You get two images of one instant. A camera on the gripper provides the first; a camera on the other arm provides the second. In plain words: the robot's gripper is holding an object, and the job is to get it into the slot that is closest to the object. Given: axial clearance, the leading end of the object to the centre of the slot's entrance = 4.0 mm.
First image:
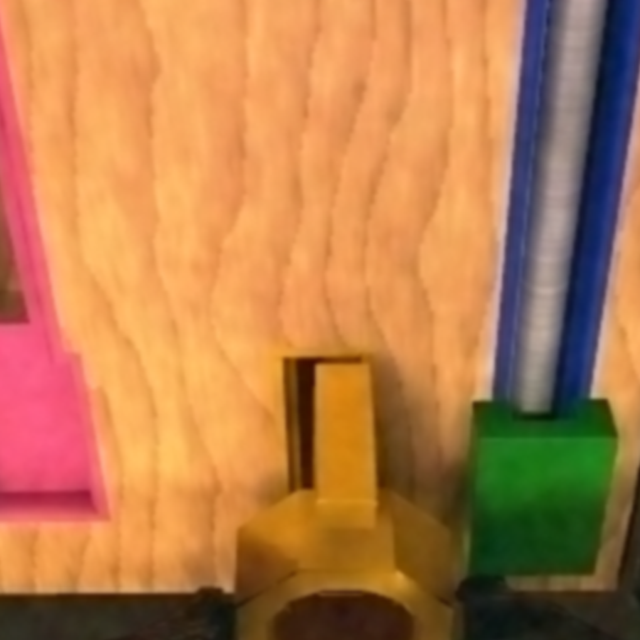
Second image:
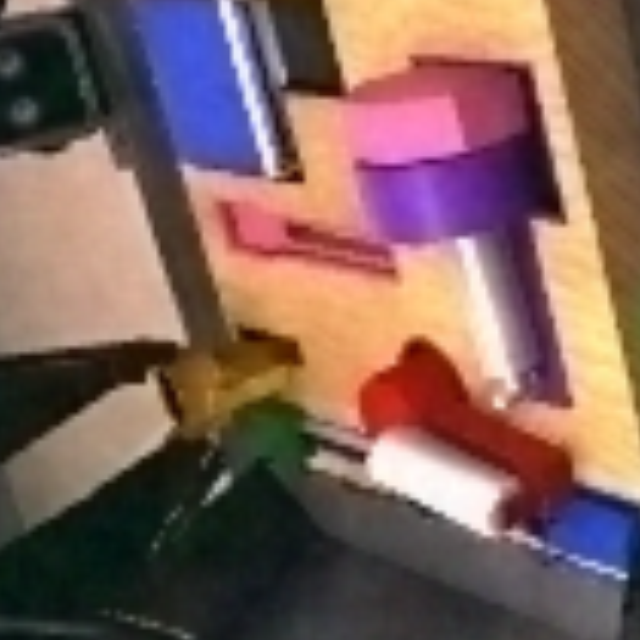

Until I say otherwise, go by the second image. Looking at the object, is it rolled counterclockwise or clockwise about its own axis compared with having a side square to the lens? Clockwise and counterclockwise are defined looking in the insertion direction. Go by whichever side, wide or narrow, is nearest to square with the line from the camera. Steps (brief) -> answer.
Across its leading end, its midline runs from (265, 350) to (270, 369)
Square to the camera, that would run from (264, 350) to (272, 370)
So it's rolled about 22° clockwise
=> clockwise
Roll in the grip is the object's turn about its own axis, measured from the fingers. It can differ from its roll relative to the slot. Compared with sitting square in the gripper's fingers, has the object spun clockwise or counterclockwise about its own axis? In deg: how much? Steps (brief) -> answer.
Across its leading end, its midline runs from (265, 350) to (270, 369)
Square in the fingers, that would run from (265, 350) to (271, 369)
So it's rolled about 1° clockwise
=> 1 degree clockwise
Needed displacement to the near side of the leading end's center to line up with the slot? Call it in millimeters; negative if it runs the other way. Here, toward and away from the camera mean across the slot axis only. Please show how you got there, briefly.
The second image: leading end at (268, 360), slot at (269, 346)
The first image: leading end at (339, 455), slot at (324, 468)
Let g be the gap along the axis, d the offset away from the second image's camera, and s the offset downward in the second image
s ≈ 4.1 mm
In the second image it looks 2.0 mm out along the axis: 0.93 g + 0.37 d = 2.0
In the first image it looks -1.7 mm out along the axis: 0.67 g + 0.69 d - 0.27 s = -1.7
Solving: g = 4.1 mm, d = -4.8 mm
=> -4.8
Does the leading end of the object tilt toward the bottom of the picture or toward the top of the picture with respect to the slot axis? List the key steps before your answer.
Leading end at (268, 360)
20 mm back along its center line: (200, 388)
If it were straight, that would be at (203, 389)
The difference has a component of 2.6 px toward the top of the picture
At about 3.17 px/mm, that's 2.6 / 3.17 = 0.8 mm
Its rear end leans asin(0.8 / 20) = 2° that way, so its leading end points toward the bottom of the picture
=> down
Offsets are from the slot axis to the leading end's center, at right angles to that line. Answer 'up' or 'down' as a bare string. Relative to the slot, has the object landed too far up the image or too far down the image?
down
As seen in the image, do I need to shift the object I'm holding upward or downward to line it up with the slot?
upward
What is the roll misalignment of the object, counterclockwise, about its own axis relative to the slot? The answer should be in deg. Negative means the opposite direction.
-2
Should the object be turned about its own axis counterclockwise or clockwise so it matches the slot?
counterclockwise
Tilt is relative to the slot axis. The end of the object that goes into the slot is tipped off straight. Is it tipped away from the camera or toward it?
toward
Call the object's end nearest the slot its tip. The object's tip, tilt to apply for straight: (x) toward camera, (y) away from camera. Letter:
y
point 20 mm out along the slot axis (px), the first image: (324, 573)
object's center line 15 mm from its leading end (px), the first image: (341, 545)
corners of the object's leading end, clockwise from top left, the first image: (315, 361), (371, 362), (360, 535), (312, 535)
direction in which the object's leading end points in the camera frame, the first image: [0.02, -0.74, 0.67]
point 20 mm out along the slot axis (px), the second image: (206, 374)
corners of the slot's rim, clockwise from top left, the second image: (235, 324), (297, 341), (304, 368), (243, 350)
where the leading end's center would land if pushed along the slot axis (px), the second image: (280, 354)
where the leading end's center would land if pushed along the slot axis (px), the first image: (339, 436)
